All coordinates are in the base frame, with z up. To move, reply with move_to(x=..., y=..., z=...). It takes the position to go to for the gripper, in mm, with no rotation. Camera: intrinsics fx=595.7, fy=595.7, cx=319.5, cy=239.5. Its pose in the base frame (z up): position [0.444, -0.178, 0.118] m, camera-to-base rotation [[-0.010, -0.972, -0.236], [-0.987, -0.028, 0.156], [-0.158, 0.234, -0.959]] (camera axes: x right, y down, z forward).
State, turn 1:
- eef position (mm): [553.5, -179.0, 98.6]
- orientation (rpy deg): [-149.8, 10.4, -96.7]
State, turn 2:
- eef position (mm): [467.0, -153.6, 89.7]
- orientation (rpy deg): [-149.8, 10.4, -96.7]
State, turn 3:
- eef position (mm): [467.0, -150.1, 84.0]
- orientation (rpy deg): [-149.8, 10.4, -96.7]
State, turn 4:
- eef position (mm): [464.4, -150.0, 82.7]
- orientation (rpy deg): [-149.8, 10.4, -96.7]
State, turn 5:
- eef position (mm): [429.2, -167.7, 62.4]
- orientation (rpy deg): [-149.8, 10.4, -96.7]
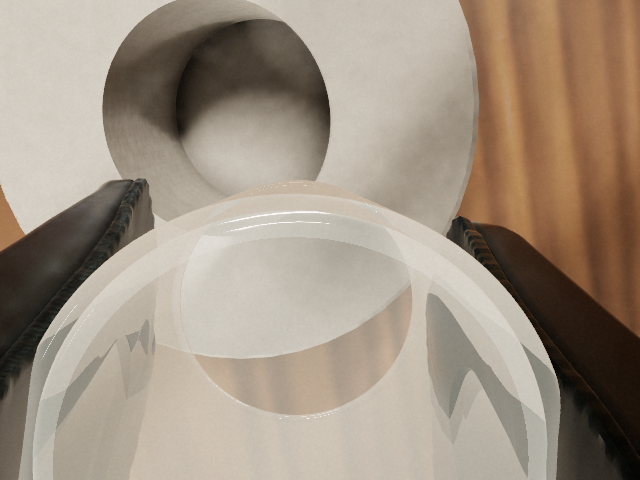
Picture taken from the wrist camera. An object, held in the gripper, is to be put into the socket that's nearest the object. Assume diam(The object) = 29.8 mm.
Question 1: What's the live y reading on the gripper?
-167.7 mm
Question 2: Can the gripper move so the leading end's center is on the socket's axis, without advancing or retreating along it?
move_to(x=450.6, y=-155.3, z=62.4)
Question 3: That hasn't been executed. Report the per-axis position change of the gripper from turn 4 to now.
[-35.2, -17.7, -20.3]
